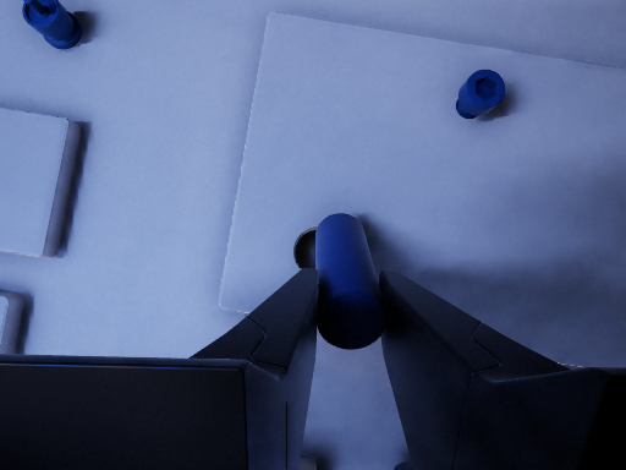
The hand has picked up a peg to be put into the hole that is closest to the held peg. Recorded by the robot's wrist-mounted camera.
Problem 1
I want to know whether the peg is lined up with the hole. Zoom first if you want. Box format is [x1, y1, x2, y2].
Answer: [200, 50, 470, 320]
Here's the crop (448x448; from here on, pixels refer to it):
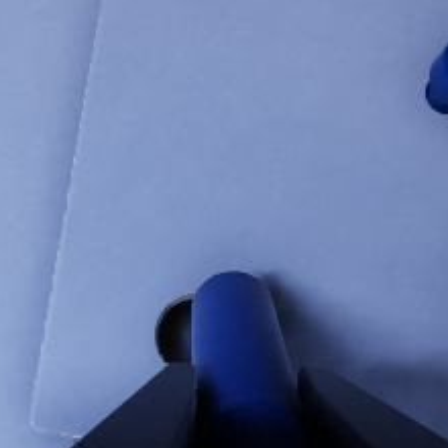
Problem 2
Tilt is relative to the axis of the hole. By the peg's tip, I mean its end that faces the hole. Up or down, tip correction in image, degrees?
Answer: Down 27°
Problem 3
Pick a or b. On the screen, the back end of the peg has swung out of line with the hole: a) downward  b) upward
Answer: a
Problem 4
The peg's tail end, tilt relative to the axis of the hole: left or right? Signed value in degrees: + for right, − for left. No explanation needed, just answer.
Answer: -1
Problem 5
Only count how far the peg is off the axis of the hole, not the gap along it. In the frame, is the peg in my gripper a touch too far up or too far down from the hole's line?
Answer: up
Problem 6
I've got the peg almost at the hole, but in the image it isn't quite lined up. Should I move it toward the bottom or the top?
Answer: bottom
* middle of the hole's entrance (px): [196, 335]
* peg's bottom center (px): [232, 308]
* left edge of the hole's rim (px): [155, 335]
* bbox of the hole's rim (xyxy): [155, 294, 237, 376]
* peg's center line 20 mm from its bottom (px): [238, 354]
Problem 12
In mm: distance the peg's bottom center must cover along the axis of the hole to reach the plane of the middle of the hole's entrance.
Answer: Unclear from nearly end-on: roughly 1 to 17 mm. A look from the side would settle it.
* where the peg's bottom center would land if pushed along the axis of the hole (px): [229, 310]
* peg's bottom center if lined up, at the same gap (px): [197, 334]
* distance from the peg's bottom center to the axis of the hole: 8.5 mm
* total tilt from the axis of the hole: 27°
